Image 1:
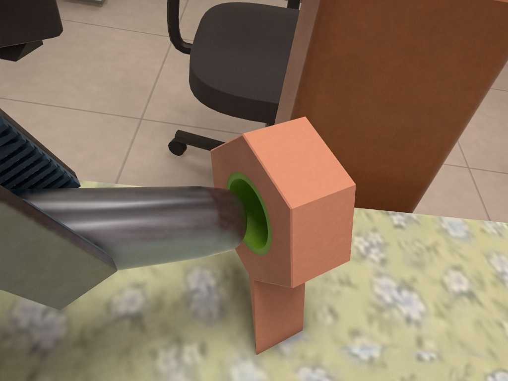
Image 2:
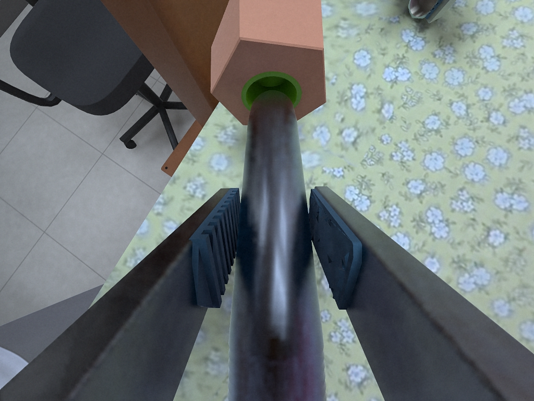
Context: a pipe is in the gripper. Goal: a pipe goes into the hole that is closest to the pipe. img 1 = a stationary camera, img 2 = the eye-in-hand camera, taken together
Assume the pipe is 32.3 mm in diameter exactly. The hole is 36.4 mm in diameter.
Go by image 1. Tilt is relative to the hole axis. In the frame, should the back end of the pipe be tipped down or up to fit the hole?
down
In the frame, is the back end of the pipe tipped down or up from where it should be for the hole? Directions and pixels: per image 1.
up
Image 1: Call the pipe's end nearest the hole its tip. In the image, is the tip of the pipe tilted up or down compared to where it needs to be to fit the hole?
down
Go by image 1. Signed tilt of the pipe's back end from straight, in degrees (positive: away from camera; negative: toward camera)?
-17°
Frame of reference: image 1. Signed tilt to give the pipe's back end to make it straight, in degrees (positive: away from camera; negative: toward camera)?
+17°
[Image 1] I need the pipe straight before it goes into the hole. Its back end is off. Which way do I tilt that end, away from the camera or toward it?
Away from the camera.
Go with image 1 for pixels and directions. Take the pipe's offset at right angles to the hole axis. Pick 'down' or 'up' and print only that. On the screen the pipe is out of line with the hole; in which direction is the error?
up
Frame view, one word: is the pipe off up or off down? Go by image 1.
up
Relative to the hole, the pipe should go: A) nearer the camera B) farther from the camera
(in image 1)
B
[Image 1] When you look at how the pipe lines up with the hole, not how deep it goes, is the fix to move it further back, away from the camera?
Yes
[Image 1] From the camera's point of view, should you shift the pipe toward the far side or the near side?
The far side
